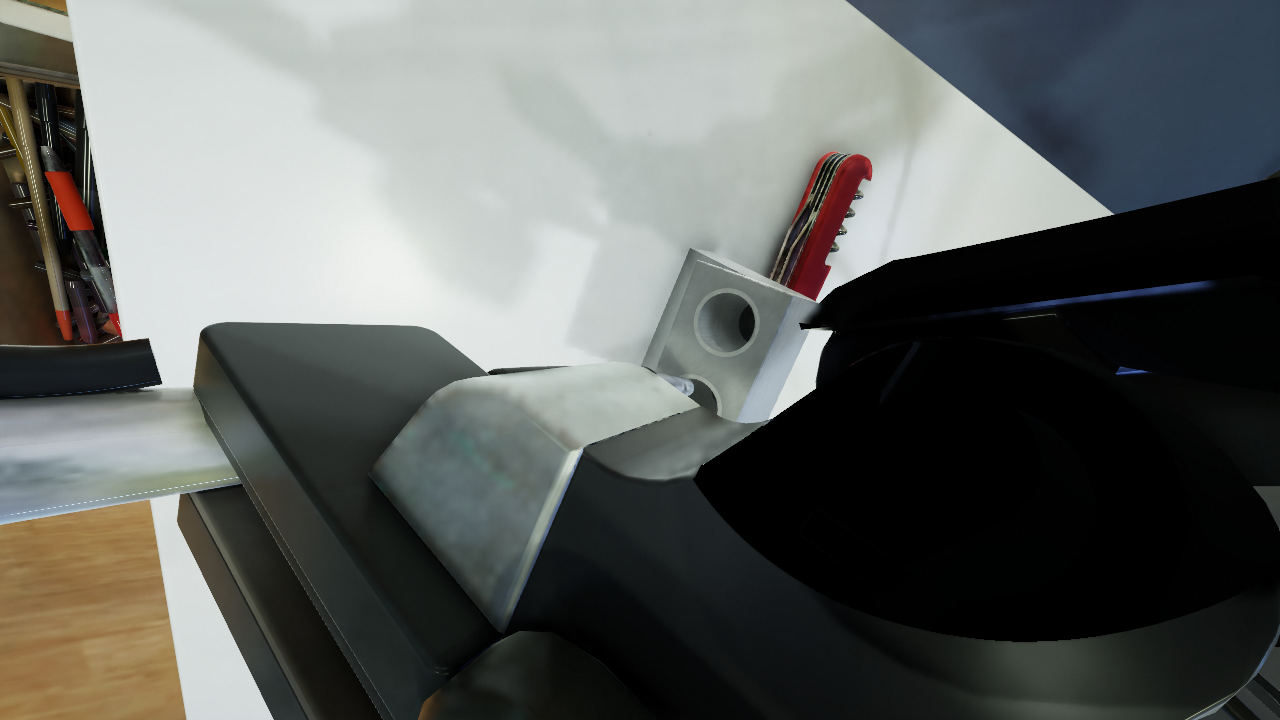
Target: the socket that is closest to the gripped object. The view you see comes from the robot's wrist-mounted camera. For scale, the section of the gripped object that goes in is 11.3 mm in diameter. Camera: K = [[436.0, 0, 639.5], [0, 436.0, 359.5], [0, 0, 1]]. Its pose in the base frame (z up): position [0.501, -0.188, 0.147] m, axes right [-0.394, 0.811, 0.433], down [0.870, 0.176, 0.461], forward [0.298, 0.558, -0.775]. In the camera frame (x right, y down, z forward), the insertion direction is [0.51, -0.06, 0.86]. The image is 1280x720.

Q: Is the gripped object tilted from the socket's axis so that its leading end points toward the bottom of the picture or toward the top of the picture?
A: Down
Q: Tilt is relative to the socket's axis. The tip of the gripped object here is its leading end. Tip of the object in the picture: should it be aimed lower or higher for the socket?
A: higher
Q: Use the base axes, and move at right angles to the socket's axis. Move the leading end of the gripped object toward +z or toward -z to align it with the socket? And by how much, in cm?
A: 0.3 cm +z
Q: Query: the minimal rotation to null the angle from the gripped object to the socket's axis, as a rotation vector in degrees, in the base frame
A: [-7, 0, 1]
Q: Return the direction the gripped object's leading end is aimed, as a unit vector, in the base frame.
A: [0.01, 0.93, -0.37]
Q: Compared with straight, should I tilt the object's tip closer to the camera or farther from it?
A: Farther from the camera.
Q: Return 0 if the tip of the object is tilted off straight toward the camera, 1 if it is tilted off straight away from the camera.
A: 0
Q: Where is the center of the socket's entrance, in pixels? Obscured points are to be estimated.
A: [690, 406]
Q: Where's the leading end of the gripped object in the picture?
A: [686, 387]
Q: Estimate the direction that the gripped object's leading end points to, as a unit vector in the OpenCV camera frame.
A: [0.59, 0.00, 0.81]
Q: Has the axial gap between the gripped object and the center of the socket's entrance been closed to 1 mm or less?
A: Yes
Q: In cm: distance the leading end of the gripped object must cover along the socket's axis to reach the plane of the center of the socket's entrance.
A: 0.1 cm
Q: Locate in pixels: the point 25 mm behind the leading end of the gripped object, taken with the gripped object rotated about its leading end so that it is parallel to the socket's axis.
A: [636, 401]
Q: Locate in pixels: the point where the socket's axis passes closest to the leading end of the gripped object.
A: [689, 406]
